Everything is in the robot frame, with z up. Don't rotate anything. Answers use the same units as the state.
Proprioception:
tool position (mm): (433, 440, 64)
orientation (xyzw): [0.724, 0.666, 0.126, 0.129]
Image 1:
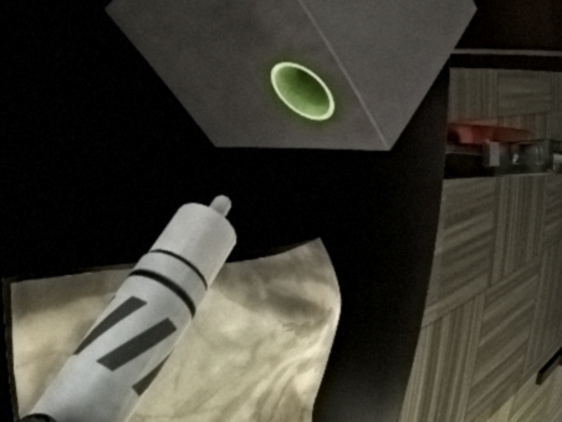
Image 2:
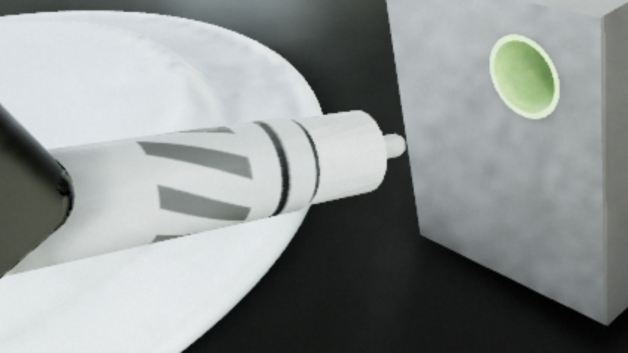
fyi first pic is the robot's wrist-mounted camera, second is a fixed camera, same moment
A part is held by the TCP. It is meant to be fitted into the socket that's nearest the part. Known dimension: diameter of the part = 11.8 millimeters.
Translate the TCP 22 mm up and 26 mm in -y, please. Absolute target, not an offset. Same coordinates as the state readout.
(433, 414, 86)

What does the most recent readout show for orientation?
[0.724, 0.666, 0.126, 0.129]
